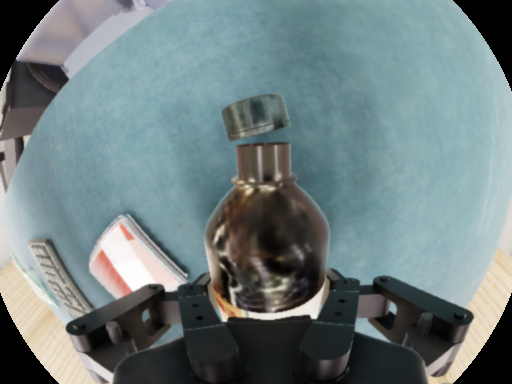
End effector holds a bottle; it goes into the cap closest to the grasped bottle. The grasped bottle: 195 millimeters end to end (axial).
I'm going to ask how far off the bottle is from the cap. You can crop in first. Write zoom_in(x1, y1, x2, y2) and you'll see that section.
zoom_in(150, 100, 380, 330)
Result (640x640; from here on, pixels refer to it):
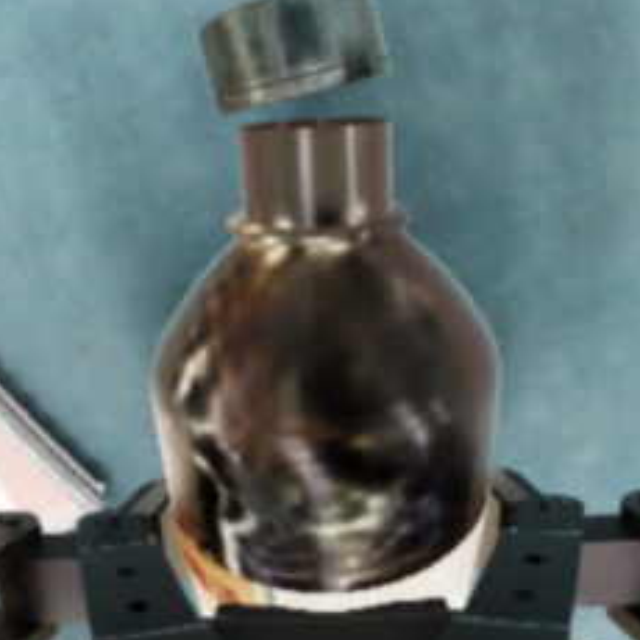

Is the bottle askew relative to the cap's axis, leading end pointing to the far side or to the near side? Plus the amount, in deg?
0.0°

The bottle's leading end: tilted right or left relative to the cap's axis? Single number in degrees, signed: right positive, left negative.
11.4

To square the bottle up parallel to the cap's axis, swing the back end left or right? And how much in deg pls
11.4° right

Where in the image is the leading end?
(313, 122)

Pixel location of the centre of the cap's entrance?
(304, 94)

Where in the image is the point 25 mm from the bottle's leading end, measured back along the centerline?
(321, 267)

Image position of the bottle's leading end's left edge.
(237, 127)

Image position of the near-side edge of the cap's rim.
(304, 94)

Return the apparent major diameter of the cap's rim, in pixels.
164

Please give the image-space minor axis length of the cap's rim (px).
3

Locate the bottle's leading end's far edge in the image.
(312, 118)

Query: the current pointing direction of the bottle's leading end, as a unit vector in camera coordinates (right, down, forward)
[-0.06, -0.95, -0.30]

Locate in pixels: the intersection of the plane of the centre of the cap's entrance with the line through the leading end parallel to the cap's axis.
(306, 94)

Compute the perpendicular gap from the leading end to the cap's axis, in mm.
2.4
